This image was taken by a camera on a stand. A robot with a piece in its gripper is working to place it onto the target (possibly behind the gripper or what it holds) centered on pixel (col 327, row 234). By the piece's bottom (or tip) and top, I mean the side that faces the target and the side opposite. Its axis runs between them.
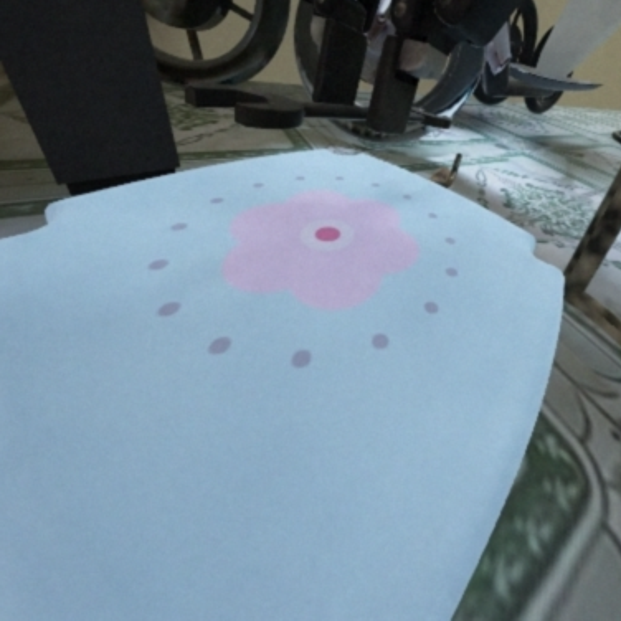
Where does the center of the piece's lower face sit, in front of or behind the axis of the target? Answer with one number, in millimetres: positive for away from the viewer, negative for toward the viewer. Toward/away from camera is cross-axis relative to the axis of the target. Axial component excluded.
29.0

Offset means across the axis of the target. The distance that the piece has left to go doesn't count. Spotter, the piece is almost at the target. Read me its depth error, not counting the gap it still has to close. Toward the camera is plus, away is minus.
-29.0 mm

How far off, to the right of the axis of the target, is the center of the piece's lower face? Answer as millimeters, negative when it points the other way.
14.0

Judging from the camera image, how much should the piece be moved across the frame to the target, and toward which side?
14.0 mm toward the left

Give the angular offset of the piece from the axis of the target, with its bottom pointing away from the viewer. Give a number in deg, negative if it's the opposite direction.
-4

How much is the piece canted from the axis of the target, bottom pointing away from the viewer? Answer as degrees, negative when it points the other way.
-4

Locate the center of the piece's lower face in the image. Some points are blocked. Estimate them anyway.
(364, 118)

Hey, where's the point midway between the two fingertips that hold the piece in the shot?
(356, 120)

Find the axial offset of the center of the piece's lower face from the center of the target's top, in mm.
49.4 mm

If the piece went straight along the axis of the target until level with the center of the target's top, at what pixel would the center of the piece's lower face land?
(357, 204)
